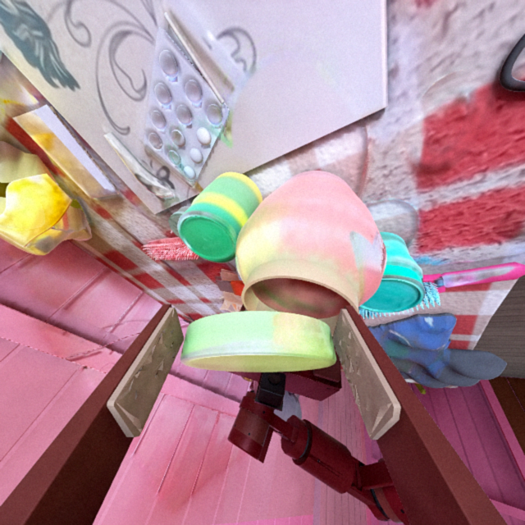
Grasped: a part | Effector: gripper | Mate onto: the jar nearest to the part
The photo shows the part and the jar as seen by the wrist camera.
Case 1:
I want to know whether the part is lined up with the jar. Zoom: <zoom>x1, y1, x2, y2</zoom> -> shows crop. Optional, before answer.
<zoom>120, 170, 430, 480</zoom>
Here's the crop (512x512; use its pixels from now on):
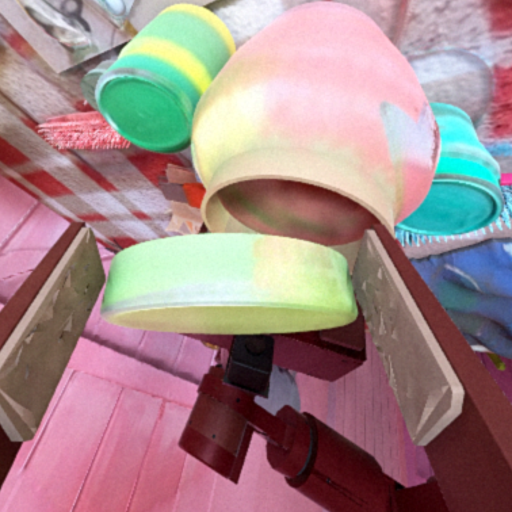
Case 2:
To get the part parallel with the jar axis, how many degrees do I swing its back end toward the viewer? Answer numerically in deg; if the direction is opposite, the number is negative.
6.1
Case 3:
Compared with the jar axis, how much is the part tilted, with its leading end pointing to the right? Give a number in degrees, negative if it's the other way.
-15.1
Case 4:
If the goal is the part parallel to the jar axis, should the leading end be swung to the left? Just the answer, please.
No
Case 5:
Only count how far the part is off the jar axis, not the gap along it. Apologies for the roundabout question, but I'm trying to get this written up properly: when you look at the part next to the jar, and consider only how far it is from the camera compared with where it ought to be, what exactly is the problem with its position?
It's too close to the camera
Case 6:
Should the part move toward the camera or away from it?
away
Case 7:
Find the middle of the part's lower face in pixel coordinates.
(230, 273)
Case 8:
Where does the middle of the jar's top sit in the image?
(289, 235)
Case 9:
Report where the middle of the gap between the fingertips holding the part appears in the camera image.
(228, 254)
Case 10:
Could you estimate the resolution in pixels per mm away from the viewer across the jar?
1.2
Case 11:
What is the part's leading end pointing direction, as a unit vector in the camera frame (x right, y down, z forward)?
[0.00, -0.81, 0.58]
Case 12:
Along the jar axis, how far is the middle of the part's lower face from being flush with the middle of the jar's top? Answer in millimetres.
22.7 mm
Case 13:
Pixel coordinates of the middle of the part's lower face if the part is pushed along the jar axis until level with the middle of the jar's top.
(244, 221)
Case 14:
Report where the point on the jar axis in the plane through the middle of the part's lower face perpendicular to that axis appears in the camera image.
(280, 290)
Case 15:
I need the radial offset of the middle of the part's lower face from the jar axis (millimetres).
19.5 mm
